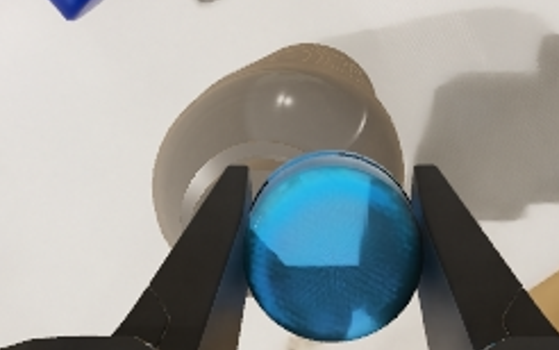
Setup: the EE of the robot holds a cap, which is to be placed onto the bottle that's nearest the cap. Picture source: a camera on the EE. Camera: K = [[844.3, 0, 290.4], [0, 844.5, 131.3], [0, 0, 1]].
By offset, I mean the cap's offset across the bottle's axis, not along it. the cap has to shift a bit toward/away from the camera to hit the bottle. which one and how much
away, 2.5 mm
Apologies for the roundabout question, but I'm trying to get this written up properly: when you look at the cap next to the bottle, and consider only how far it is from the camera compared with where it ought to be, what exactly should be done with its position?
Move it farther from the camera
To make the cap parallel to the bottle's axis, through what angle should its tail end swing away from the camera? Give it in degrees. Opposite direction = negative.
4
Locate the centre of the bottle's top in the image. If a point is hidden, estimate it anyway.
(255, 234)
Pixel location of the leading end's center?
(331, 234)
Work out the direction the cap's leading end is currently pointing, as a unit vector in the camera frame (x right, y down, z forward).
[0.02, -0.13, 0.99]
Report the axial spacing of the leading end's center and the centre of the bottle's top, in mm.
4.1 mm
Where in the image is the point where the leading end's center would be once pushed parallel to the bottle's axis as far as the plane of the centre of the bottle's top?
(330, 227)
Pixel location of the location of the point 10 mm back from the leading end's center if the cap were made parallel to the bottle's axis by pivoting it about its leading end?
(332, 251)
